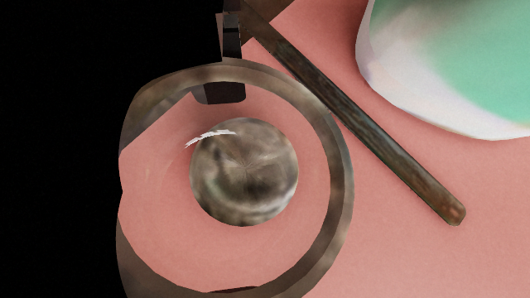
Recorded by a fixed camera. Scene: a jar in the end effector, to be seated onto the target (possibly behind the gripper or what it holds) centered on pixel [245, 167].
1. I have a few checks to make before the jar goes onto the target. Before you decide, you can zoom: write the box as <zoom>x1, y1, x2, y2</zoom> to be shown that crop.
<zoom>100, 58, 340, 298</zoom>
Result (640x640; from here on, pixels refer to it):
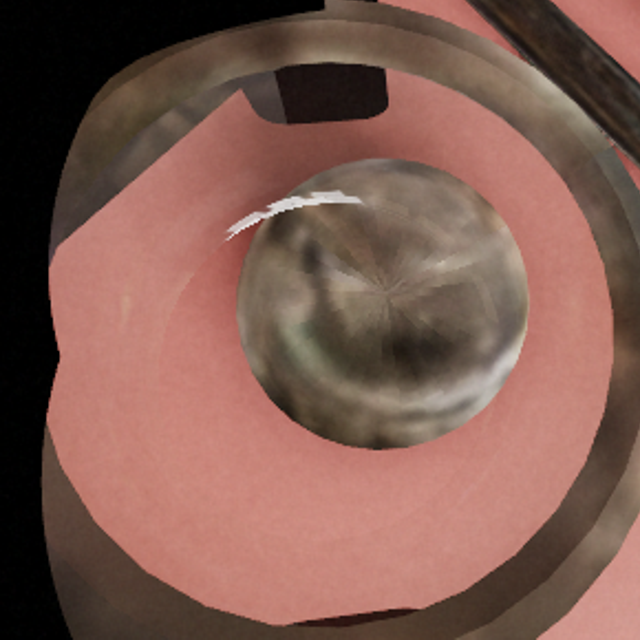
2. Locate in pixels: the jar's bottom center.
x=338, y=354
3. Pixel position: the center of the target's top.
x=387, y=291
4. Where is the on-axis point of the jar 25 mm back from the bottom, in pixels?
x=345, y=338
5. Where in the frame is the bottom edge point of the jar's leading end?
x=331, y=550
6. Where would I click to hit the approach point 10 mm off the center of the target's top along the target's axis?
x=386, y=286
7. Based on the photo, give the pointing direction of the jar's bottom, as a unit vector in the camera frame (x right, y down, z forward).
[-0.23, 0.31, 0.92]
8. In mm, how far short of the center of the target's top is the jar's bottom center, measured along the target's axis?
Unclear from nearly end-on: roughly 0 to 10 mm. A look from the side would settle it.
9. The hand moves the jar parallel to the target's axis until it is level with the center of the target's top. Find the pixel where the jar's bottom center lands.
x=342, y=354
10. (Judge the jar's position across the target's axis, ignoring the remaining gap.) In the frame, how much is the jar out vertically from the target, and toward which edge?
14.0 mm, toward the bottom edge
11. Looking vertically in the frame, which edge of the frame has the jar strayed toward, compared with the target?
The bottom edge
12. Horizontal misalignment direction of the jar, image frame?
left
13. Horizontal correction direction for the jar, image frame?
right
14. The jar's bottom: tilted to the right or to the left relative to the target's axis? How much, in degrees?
8° left
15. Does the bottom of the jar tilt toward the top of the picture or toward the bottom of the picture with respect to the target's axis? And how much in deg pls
7° down
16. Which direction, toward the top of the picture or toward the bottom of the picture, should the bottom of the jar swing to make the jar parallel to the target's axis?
Up
